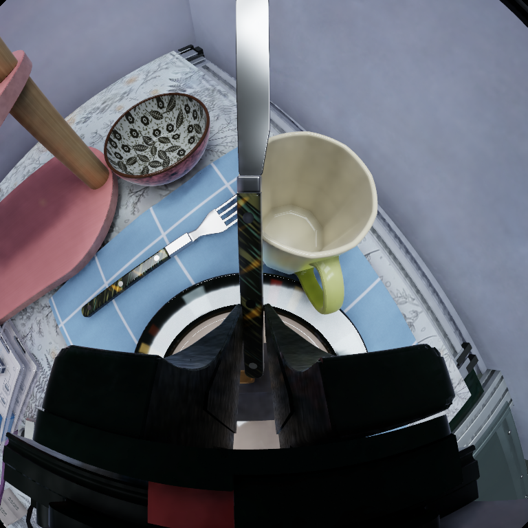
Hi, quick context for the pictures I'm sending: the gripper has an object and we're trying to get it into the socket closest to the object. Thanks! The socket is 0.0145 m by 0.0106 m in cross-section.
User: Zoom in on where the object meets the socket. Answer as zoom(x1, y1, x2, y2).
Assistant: zoom(220, 310, 320, 410)
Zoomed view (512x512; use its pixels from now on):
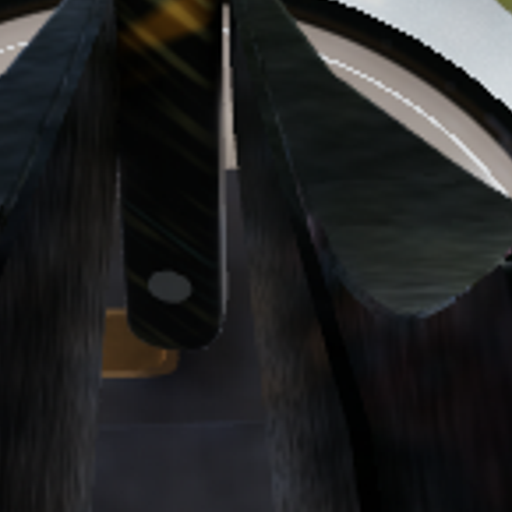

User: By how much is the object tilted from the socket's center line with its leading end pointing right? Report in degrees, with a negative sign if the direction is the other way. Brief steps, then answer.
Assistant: Leading end at [177, 333]
30 mm back along its center line: [171, 160]
If it were straight, that would be at [173, 158]
The difference has a component of 2.4 px left
At about 8.5 px/mm, that's 2.4 / 8.5 = 0.3 mm
Its back end leans asin(0.3 / 30) = 1° that way, so its leading end points right
Answer: +1

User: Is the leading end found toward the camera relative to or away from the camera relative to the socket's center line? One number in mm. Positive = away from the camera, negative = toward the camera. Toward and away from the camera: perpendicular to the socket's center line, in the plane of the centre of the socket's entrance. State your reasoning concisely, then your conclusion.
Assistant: Leading end at [177, 333], socket at [110, 342]
Gap along the axis ≈ 3.7 mm
Pushed straight in, it lands at [178, 351]
Its miss has a component of 11.9 px toward the camera
Scale that way ≈ 5.29 px/mm
Offset = 11.9 / 5.29 = 2.2 mm
Answer: -2.2

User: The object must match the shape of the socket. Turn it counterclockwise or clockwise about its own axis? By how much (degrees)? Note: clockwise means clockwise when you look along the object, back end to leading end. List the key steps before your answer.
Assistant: Across its leading end, its midline runs from [142, 329] to [213, 336]
Matched to the socket, that would run from [142, 334] to [213, 331]
So it's rolled about 10° clockwise
Answer: Counterclockwise, 10°

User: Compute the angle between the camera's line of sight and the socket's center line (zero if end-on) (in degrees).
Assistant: 44°

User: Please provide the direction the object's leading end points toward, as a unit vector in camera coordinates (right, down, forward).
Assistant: [0.00, 0.93, 0.37]

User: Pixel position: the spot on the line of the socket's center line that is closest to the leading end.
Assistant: [108, 324]
